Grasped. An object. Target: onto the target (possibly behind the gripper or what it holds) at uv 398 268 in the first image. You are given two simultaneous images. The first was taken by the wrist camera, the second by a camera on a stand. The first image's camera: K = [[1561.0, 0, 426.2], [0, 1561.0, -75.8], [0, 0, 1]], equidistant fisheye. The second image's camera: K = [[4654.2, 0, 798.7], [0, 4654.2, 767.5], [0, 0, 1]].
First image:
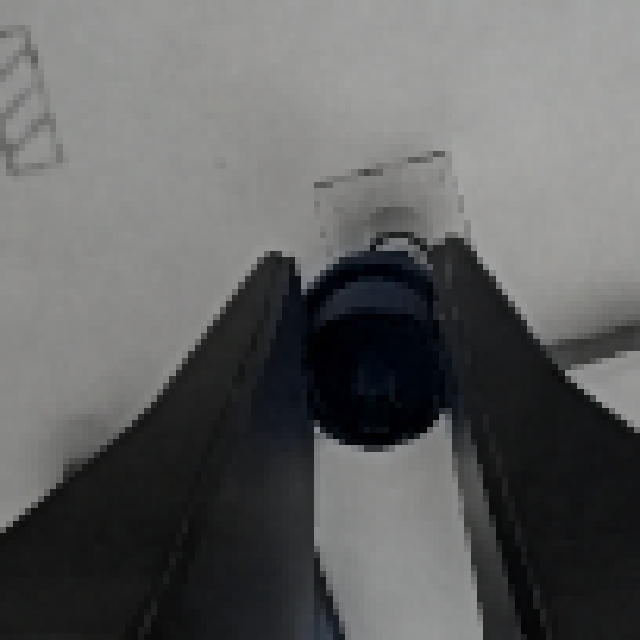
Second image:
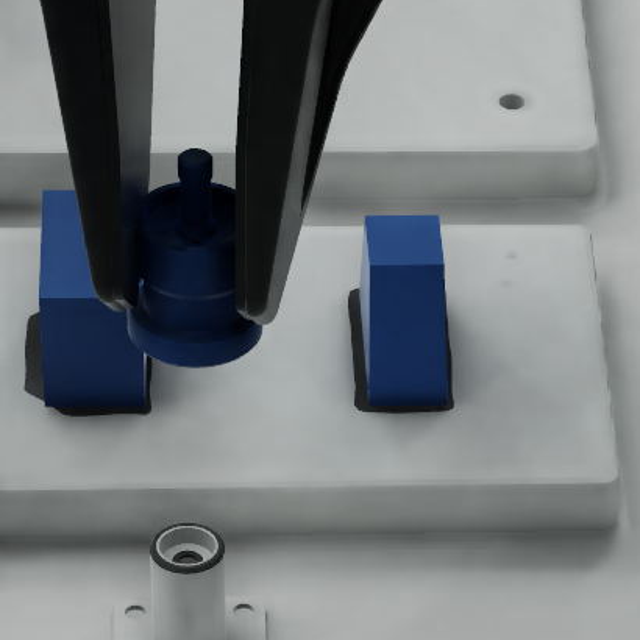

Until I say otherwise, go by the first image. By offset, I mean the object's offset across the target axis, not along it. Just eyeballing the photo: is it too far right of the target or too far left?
It's too far left.
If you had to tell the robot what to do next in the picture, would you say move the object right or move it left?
I'd say move it right.
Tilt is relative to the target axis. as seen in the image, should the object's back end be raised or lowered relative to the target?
it should be raised.
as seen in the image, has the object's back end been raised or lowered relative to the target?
it's been lowered.
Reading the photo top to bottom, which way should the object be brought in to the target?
Toward the bottom
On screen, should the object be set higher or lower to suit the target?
lower
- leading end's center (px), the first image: (375, 321)
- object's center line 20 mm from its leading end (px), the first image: (374, 404)
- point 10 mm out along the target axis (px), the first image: (399, 291)
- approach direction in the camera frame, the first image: [-0.03, -0.03, 1.00]
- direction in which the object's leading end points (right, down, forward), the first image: [-0.03, -0.09, 1.00]
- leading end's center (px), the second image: (195, 331)
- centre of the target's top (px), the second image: (187, 545)
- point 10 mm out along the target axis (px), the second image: (185, 477)
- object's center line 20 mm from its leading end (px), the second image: (194, 172)
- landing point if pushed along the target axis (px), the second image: (201, 568)
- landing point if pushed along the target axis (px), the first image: (376, 239)
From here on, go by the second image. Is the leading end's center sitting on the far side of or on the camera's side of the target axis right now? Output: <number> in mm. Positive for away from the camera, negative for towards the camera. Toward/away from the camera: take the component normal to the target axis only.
-4
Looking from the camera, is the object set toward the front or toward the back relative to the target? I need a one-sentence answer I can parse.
It is set toward the front.
